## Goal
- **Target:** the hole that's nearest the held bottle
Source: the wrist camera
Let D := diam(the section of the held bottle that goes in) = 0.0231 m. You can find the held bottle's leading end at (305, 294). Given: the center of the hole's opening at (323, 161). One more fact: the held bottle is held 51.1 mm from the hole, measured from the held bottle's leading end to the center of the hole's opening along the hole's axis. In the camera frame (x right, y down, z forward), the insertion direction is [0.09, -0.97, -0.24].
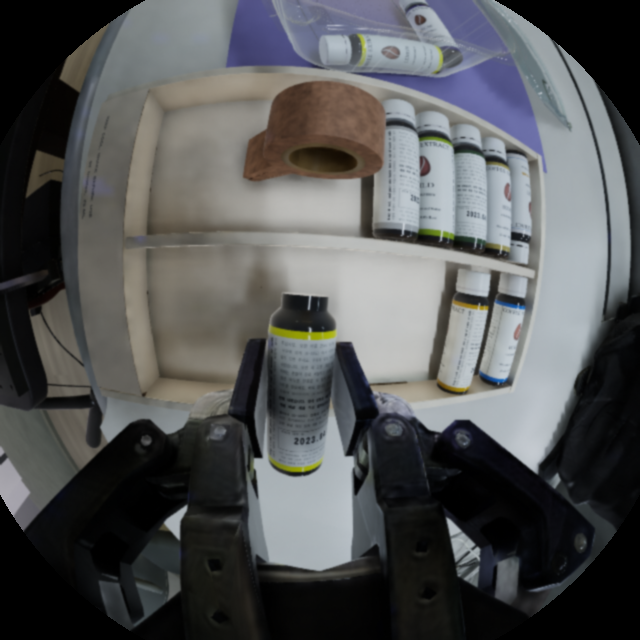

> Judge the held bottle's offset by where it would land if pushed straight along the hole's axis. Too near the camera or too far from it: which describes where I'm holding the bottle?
Too near the camera.
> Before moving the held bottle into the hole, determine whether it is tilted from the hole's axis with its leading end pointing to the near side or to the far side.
far side
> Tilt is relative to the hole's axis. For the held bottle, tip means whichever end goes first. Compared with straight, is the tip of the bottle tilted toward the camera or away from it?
The tip is tilted 6° away from the camera.
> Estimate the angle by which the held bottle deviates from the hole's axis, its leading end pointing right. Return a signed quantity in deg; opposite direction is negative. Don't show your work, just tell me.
-1
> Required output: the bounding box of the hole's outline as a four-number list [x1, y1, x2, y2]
[288, 146, 357, 172]
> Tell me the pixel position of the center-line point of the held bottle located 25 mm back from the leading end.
(300, 364)
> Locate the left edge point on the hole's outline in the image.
(288, 158)
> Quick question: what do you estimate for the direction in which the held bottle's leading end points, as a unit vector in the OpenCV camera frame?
[0.08, -0.99, -0.14]
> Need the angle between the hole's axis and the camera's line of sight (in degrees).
68
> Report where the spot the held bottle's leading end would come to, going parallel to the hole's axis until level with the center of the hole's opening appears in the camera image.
(319, 151)
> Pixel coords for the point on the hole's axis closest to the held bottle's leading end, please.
(310, 291)
